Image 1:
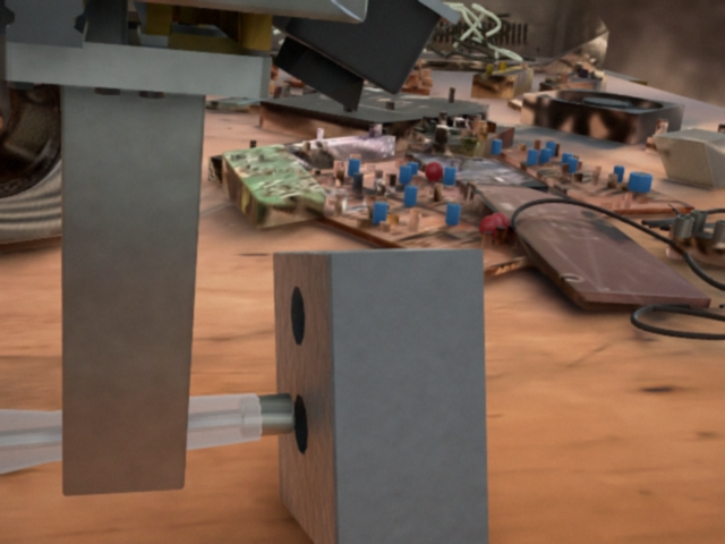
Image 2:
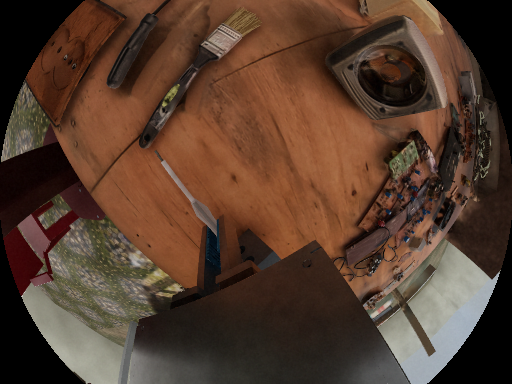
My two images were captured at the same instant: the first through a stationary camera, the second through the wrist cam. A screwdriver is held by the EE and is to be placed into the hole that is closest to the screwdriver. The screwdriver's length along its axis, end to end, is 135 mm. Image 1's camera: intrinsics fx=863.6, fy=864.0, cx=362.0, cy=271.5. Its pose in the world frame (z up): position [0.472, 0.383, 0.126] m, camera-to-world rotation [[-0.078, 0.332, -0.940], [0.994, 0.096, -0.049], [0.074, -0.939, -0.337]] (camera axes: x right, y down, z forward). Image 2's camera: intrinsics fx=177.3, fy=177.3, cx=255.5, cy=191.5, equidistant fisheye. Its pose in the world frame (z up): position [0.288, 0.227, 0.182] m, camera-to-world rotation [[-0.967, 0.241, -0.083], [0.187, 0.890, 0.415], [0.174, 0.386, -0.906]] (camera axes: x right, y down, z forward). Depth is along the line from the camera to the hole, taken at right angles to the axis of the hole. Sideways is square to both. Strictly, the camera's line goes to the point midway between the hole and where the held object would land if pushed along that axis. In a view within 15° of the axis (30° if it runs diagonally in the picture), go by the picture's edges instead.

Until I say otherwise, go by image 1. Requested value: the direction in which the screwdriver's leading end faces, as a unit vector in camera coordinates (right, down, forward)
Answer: [0.96, -0.05, 0.27]
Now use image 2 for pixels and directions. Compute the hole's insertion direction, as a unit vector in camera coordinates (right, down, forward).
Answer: [0.53, 0.74, 0.42]
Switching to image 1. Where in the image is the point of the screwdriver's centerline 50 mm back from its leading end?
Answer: (46, 437)
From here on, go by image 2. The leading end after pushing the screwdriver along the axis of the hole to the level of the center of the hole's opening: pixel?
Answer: (239, 253)
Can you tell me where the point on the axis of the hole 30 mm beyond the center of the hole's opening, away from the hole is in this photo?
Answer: (224, 233)
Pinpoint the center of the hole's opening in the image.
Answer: (240, 250)
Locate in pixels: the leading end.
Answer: (238, 252)
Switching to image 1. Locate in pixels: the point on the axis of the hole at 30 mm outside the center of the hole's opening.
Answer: (161, 436)
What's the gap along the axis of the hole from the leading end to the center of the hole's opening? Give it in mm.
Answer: 2.7 mm
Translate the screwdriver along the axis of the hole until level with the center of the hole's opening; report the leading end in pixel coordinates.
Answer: (303, 412)
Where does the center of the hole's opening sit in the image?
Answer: (300, 424)
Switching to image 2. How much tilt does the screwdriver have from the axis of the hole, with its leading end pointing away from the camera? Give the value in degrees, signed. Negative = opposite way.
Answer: -1
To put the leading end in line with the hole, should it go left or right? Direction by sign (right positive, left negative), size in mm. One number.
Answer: +3.4
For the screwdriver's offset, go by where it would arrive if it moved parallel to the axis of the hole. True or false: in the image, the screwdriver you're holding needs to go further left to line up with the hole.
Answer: False
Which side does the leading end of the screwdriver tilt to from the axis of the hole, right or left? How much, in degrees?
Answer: left, 2°
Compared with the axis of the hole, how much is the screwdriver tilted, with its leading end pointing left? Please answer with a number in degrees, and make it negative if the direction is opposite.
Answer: +2
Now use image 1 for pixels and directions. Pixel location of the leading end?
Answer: (291, 413)
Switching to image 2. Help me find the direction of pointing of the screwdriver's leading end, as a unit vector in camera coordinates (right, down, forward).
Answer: [0.51, 0.77, 0.39]
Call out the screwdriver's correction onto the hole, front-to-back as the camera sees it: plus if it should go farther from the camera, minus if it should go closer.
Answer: +3.0 mm
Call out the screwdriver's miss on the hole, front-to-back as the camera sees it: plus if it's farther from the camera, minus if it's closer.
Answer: -3.0 mm
